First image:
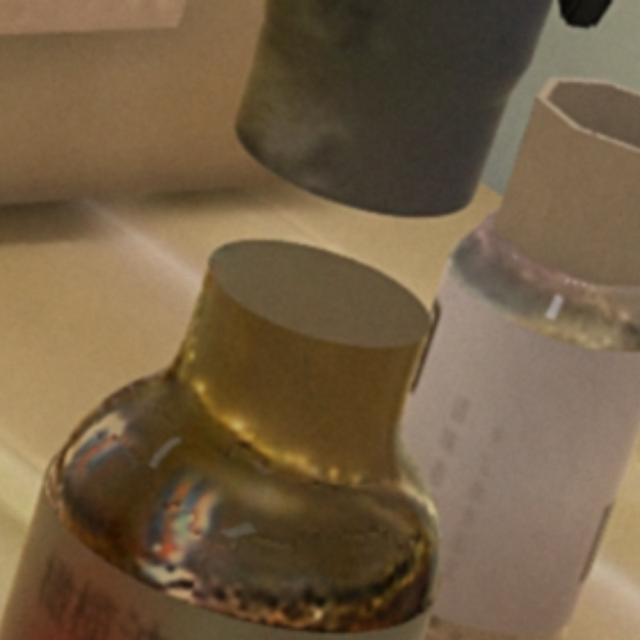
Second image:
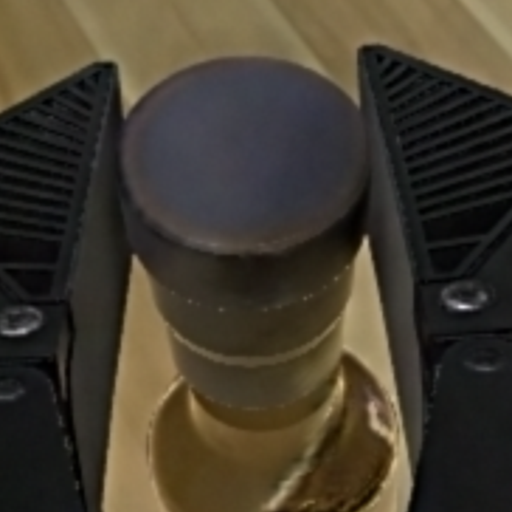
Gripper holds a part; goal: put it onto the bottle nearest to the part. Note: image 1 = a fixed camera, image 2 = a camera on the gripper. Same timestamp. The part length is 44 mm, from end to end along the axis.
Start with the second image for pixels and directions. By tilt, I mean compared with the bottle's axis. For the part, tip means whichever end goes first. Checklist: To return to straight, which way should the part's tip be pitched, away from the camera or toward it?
The tip should be pitched 2° away from the camera.

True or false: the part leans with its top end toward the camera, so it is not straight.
False

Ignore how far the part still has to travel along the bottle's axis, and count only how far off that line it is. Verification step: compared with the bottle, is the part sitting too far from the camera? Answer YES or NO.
NO
